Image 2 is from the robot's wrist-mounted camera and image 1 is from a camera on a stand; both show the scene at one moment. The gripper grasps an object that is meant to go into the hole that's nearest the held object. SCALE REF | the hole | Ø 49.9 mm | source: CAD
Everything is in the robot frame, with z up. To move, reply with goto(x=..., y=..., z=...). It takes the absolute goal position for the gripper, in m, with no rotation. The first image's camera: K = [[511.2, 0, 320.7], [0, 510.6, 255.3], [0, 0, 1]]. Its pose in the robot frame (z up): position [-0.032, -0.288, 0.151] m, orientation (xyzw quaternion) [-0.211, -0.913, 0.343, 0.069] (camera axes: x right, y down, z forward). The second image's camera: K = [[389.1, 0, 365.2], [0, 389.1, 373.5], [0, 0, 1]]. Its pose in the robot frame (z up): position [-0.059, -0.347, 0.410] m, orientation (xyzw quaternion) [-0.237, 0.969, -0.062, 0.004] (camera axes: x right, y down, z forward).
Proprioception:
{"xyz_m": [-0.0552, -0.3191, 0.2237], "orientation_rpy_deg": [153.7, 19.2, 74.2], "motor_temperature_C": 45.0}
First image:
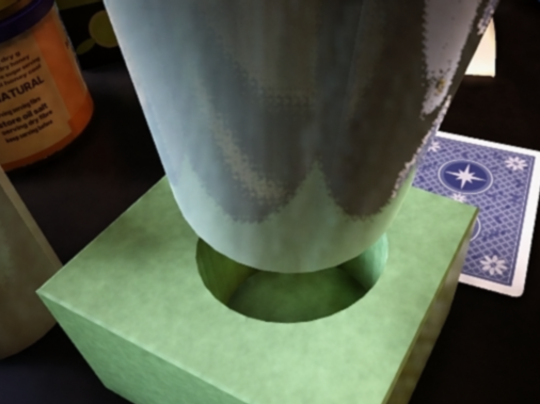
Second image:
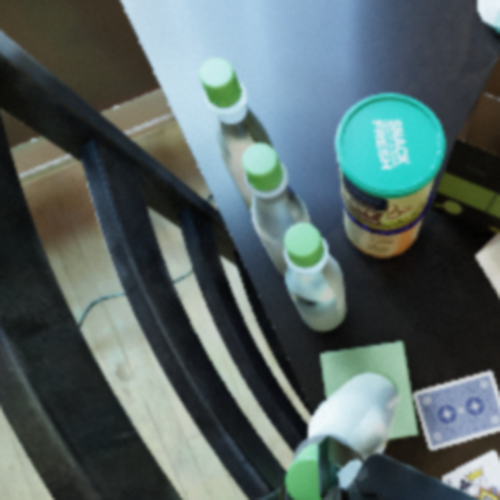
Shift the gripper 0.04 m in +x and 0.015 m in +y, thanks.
goto(x=-0.0152, y=-0.3041, z=0.2237)
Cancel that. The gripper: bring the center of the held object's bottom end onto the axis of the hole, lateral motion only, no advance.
goto(x=-0.0561, y=-0.3254, z=0.2237)
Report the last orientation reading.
[153.7, 19.2, 74.2]
